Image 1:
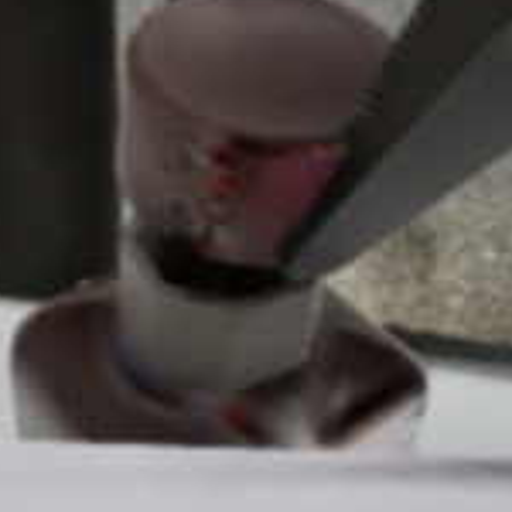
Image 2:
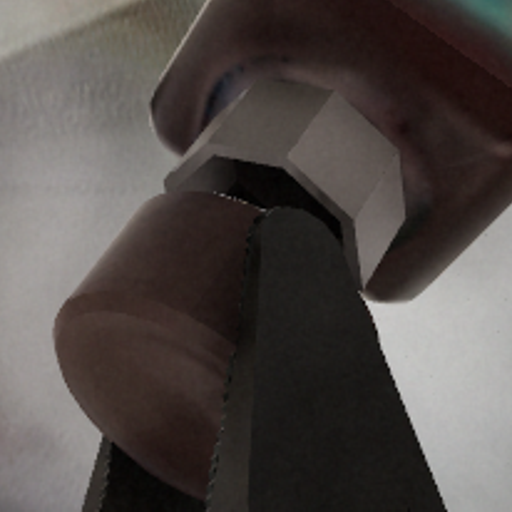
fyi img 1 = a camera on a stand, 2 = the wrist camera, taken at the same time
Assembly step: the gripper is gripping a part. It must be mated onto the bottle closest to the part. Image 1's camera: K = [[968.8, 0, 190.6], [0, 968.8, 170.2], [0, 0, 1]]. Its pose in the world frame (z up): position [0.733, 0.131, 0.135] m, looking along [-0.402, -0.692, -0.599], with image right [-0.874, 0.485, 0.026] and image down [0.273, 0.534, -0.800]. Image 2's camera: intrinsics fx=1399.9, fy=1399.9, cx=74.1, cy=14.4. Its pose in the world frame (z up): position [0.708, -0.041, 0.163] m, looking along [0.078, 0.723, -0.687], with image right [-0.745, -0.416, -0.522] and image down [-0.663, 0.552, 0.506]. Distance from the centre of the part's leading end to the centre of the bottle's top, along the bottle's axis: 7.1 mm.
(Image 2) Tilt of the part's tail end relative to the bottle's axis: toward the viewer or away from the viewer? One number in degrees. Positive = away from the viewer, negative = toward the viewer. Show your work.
Leading end at [250, 294]
10 mm back along its center line: [200, 370]
If it were straight, that would be at [203, 364]
The difference has a component of 6.5 px away from the viewer
At about 6.43 px/mm, that's 6.5 / 6.43 = 1.0 mm
Its tail end leans asin(1.0 / 10) = 6° that way, so its leading end points toward the viewer
Answer: 6
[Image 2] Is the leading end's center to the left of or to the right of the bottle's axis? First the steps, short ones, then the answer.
Leading end at [250, 294], bottle at [260, 233]
Gap along the axis ≈ 7.1 mm
Pushed straight on, it lands at [281, 249]
Its miss has a component of 25.8 px to the right
Scale that way ≈ 10.17 px/mm
Offset = 25.8 / 10.17 = 2.5 mm
Answer: Right
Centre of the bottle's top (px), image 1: [225, 234]
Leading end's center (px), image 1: [248, 173]
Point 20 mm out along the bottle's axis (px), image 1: [235, 72]
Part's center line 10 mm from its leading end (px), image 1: [263, 95]
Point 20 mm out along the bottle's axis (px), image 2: [166, 368]
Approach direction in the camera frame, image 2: [0.52, -0.51, 0.69]
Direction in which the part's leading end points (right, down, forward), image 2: [0.54, -0.58, 0.62]
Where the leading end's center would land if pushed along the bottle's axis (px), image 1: [244, 226]
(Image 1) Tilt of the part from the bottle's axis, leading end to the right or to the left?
Left
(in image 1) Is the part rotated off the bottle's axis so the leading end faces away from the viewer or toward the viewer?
Away
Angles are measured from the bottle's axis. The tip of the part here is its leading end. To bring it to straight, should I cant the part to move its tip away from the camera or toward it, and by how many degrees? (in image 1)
Tip toward the camera, 4°
